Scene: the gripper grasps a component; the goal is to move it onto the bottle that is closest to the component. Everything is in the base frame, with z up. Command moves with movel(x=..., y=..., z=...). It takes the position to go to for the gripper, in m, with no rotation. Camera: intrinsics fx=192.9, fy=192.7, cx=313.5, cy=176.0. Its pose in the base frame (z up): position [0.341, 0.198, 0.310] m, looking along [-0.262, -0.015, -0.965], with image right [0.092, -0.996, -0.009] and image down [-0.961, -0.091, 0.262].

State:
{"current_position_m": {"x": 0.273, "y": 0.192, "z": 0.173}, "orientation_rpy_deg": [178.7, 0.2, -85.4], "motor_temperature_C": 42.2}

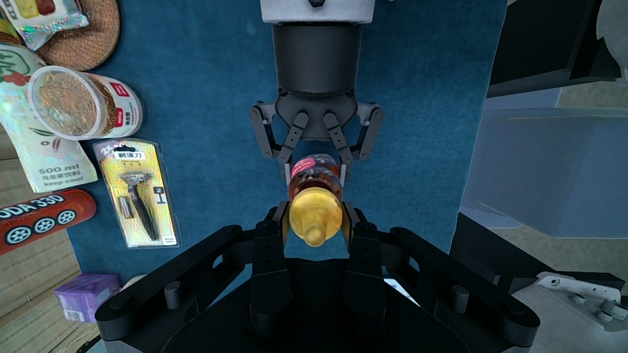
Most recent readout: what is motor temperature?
42.2 C
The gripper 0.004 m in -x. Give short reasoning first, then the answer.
Now at {"x": 0.273, "y": 0.192, "z": 0.173}
Move by {"x": -0.004, "y": 0.000, "z": 0.000}
x: 0.273 - 0.004 = 0.269
y: 0.192 + 0.000 = 0.192
z: 0.173 + 0.000 = 0.173
=> movel(x=0.269, y=0.192, z=0.173)
